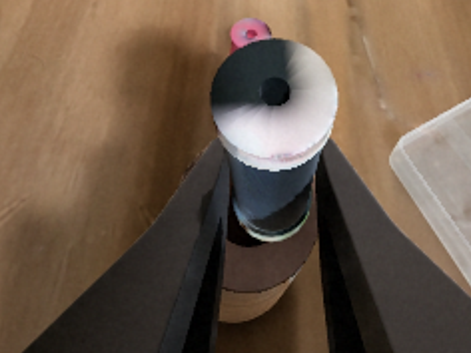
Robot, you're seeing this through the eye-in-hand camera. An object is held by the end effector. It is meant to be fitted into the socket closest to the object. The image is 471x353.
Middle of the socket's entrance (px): (249,203)
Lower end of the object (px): (272,196)
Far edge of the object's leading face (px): (284,158)
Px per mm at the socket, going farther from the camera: 3.8
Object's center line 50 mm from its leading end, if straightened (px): (306,104)
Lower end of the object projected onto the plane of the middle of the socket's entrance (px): (265,215)

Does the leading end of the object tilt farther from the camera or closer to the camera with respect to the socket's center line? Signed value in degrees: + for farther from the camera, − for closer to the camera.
6

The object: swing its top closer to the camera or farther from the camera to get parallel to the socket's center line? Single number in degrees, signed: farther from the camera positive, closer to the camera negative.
6

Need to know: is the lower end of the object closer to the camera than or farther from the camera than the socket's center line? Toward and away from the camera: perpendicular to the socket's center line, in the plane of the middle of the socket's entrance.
Closer
